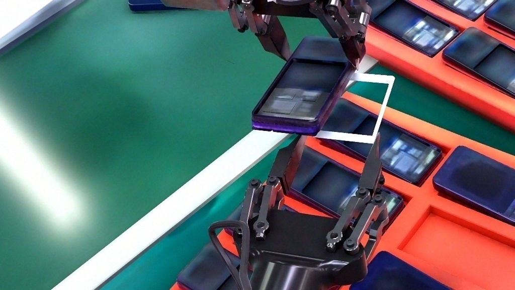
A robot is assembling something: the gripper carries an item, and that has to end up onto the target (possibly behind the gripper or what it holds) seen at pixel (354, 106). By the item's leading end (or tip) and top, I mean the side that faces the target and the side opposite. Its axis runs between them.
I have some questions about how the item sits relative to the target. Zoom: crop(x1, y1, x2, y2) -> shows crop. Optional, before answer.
crop(220, 0, 490, 270)
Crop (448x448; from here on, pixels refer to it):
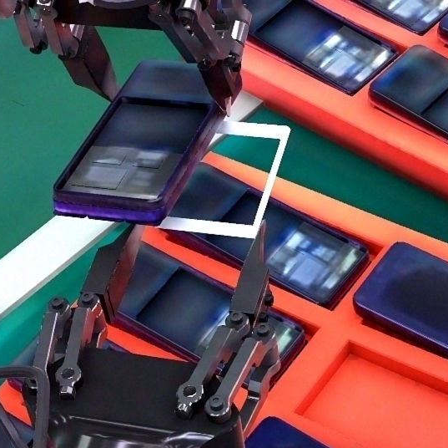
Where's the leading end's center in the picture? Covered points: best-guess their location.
[152, 147]
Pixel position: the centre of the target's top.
[223, 176]
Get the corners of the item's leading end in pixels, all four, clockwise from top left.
[144, 77], [245, 85], [162, 228], [49, 215]
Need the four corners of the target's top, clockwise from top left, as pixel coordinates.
[192, 118], [292, 126], [255, 238], [151, 227]
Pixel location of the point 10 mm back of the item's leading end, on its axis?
[150, 128]
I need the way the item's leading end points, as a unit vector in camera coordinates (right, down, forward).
[0.13, 0.82, 0.55]
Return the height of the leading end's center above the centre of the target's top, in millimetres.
15.6 mm
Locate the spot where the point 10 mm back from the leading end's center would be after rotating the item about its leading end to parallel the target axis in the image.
[149, 131]
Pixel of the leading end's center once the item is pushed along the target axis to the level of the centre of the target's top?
[157, 170]
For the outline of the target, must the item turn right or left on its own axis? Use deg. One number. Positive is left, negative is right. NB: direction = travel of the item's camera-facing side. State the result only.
-1
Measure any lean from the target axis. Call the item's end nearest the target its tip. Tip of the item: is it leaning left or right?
Left.
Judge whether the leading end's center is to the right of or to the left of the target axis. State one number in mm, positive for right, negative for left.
-29.8
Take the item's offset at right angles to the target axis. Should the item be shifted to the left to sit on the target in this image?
No
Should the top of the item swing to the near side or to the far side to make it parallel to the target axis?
near side
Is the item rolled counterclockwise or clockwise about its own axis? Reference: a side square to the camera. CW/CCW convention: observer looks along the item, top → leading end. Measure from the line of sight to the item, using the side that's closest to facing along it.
clockwise
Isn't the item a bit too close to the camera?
No
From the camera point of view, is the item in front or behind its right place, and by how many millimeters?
Behind, 12.1 mm
